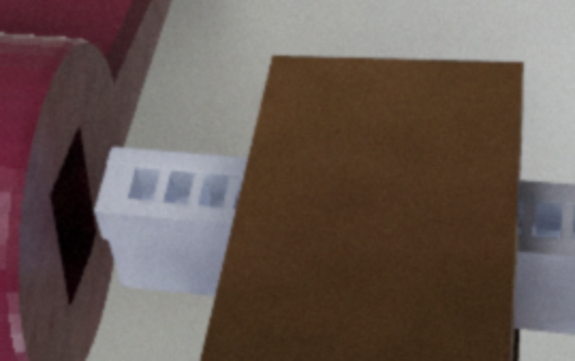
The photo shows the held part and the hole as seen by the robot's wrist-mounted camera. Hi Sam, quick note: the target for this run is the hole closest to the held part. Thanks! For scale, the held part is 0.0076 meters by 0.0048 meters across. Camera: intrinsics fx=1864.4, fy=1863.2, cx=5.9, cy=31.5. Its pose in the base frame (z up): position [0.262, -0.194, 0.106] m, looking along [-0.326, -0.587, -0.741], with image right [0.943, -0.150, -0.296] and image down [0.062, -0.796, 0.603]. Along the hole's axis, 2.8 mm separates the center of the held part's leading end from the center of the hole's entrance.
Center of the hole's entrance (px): (74, 216)
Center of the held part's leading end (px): (112, 216)
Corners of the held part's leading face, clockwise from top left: (110, 144), (131, 222), (113, 287), (91, 211)
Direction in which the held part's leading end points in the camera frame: [-0.94, -0.06, 0.33]
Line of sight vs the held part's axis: 74.6 deg
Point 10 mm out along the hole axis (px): (238, 233)
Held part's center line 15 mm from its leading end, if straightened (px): (369, 243)
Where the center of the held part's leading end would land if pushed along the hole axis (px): (66, 212)

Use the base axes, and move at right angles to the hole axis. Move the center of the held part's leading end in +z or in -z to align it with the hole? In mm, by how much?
1 mm -z

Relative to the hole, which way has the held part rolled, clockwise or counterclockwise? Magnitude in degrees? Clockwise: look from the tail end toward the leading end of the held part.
11.2 deg counterclockwise

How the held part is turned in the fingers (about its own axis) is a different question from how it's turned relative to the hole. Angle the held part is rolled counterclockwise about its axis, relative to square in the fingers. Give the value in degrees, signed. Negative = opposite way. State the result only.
10.4

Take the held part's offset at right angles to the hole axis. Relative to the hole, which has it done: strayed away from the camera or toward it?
toward

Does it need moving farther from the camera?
Yes.

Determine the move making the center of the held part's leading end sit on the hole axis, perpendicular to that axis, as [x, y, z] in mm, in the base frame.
[0.0, -1.4, -1.2]

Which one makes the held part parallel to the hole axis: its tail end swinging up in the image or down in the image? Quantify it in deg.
0.4 deg down

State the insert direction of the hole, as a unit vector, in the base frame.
[-1.00, 0.01, 0.00]
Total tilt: 0.5 deg
